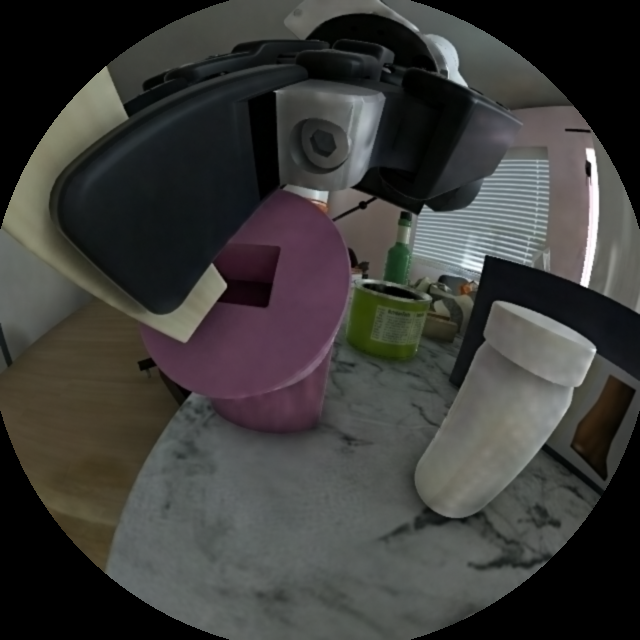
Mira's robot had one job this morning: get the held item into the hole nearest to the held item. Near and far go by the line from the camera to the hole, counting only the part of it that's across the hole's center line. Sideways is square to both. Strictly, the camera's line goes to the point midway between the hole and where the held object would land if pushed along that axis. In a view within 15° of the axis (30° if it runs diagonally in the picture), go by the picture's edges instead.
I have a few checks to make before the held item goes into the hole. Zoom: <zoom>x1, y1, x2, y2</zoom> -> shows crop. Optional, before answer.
<zoom>140, 200, 370, 430</zoom>
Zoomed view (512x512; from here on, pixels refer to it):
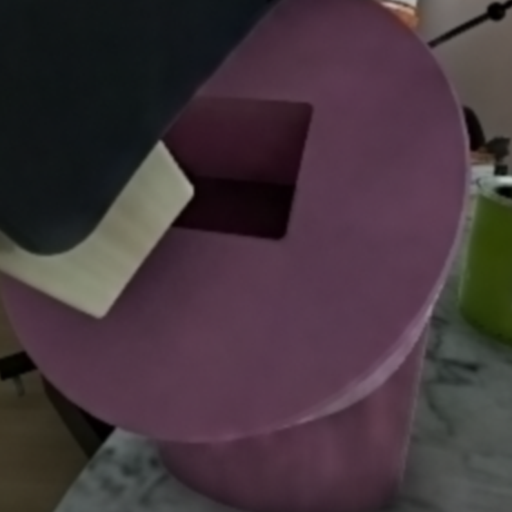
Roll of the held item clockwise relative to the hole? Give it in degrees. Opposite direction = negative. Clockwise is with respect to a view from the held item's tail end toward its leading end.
25.0
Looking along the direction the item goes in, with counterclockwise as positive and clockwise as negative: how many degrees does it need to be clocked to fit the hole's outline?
25.0°
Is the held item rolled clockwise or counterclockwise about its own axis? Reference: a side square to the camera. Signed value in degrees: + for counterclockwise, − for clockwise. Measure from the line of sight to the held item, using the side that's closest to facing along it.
0.9
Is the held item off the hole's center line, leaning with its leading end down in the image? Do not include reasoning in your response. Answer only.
yes
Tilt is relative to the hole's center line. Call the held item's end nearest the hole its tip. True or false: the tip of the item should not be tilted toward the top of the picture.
False
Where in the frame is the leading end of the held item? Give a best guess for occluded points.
(75, 195)
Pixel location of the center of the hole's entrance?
(195, 158)
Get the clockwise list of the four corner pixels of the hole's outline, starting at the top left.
(128, 94), (315, 103), (284, 240), (87, 216)
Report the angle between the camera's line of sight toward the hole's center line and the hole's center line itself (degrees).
34.5°
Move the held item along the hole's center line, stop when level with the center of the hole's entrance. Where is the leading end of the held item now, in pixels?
(134, 236)
